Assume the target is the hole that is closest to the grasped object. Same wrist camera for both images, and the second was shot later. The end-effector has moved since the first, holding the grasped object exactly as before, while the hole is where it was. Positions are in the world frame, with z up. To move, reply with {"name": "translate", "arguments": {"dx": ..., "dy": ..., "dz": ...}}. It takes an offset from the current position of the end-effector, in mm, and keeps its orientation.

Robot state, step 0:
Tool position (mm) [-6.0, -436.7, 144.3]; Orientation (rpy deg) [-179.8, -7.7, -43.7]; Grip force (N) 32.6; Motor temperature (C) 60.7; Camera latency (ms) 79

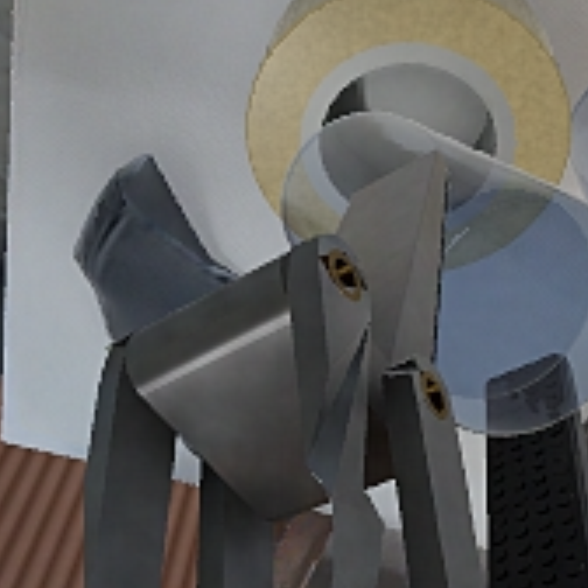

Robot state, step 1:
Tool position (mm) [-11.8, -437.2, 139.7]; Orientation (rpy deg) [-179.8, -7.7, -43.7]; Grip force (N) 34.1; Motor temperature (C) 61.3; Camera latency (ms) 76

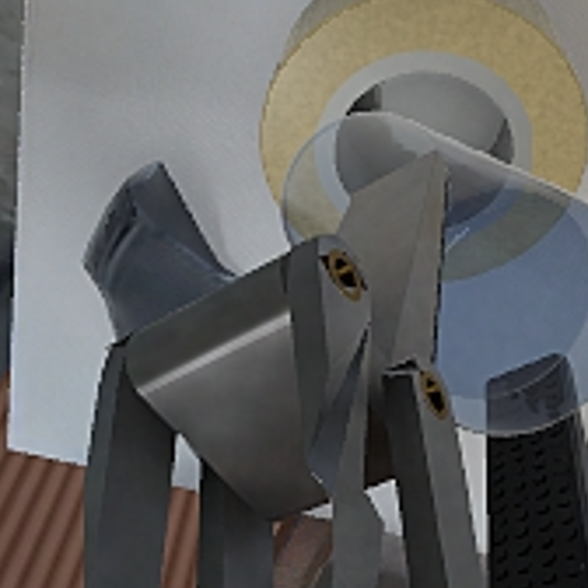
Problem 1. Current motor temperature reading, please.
61.3 C

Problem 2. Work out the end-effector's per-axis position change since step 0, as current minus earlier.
[-5.8, -0.5, -4.6]

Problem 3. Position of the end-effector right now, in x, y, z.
[-11.8, -437.2, 139.7]
